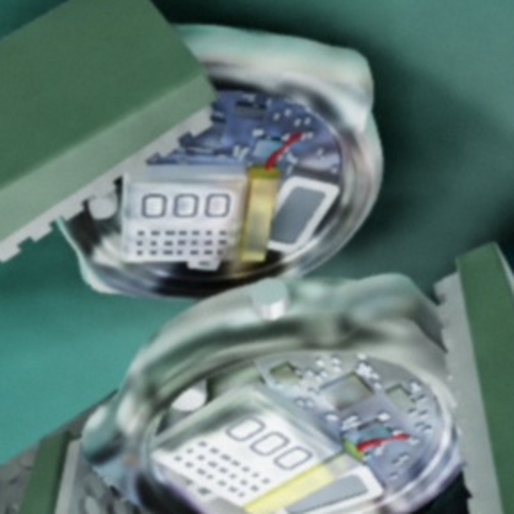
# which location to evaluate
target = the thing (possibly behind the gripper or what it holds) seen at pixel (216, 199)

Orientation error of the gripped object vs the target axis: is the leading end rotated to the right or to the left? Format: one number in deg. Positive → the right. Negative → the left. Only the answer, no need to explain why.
+1

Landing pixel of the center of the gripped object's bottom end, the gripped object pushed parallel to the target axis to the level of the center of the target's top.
[266, 226]

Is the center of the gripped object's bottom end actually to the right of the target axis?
Yes

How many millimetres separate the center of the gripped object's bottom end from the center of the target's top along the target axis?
28 mm

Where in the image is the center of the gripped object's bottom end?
[292, 393]

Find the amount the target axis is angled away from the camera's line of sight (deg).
46°

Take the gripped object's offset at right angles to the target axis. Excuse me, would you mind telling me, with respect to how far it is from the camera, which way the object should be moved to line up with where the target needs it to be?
Nearer the camera

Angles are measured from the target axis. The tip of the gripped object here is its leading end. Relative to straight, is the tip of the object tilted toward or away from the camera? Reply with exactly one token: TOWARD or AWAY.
AWAY

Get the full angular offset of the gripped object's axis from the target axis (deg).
4°
